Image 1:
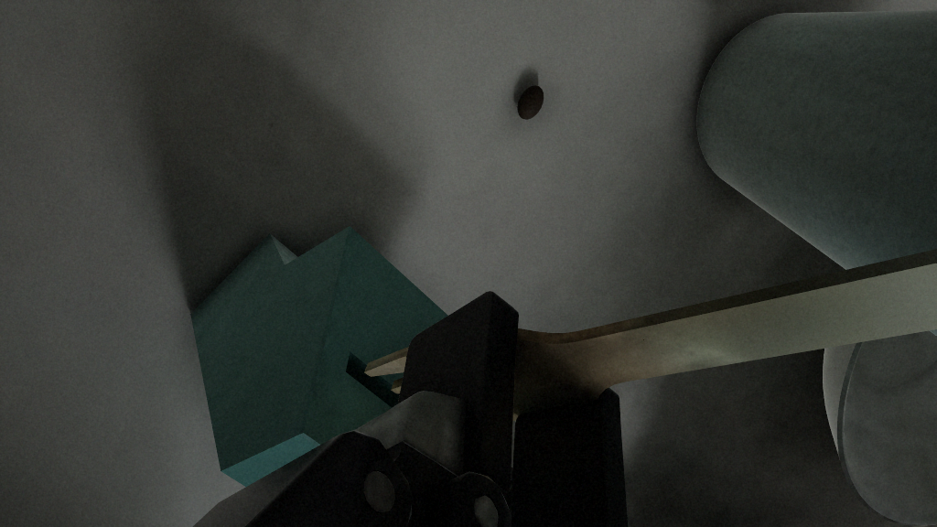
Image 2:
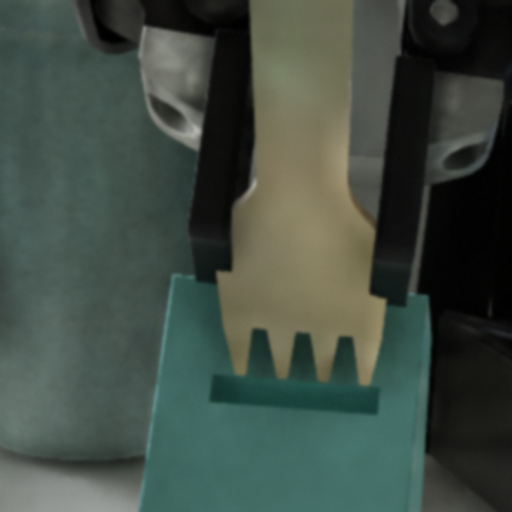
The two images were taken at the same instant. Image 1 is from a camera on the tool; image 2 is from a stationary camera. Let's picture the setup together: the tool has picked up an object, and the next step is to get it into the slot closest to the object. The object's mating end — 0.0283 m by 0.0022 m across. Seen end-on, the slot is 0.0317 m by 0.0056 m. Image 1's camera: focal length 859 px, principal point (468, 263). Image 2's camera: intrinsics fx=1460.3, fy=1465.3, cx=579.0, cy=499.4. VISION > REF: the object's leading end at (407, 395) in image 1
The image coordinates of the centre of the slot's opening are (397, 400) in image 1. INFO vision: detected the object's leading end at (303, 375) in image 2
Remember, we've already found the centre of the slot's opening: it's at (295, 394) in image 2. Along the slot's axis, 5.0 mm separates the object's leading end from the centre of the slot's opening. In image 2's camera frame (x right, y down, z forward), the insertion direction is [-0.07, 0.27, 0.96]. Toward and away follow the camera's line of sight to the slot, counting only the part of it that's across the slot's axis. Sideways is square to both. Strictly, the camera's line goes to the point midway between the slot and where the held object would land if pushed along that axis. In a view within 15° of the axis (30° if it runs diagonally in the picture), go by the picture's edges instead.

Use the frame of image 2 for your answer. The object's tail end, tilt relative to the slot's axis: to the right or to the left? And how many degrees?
11 deg right

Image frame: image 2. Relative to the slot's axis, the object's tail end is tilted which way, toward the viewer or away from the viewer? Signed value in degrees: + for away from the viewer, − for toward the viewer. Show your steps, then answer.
Leading end at (303, 375)
50 mm back along its center line: (303, 183)
If it were straight, that would be at (266, 262)
The difference has a component of 72.8 px away from the viewer
At about 5.89 px/mm, that's 72.8 / 5.89 = 12.4 mm
Its tail end leans asin(12.4 / 50) = 14° that way, so its leading end points toward the viewer
Answer: +14

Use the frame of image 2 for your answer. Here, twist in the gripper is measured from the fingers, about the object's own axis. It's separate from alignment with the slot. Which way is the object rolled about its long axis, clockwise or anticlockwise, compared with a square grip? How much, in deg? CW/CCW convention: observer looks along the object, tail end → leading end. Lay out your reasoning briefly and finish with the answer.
Across its leading end, its midline runs from (235, 370) to (370, 381)
Square in the fingers, that would run from (235, 369) to (370, 382)
So it's rolled about 1° anticlockwise
Answer: 1 deg anticlockwise

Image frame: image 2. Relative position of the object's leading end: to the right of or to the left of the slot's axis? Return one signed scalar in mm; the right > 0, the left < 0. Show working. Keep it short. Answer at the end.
Leading end at (303, 375), slot at (295, 394)
Gap along the axis ≈ 5.0 mm
Pushed straight in, it lands at (306, 385)
Its miss has a component of 13.7 px to the right
Scale that way ≈ 5.33 px/mm
Offset = 13.7 / 5.33 = 2.6 mm
Answer: +2.6

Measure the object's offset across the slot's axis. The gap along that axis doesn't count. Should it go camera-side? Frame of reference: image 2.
Yes.

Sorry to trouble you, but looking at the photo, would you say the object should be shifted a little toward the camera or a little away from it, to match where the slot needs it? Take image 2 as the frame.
toward
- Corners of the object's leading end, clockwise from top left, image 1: (366, 362), (449, 417), (447, 426), (363, 372)
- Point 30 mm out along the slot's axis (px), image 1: (507, 349)
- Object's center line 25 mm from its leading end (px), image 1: (490, 379)
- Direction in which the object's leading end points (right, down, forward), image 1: [-0.69, 0.23, 0.69]
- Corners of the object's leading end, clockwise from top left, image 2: (235, 365), (371, 377), (370, 386), (234, 374)
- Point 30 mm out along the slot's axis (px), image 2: (274, 335)
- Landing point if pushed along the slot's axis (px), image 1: (390, 403)
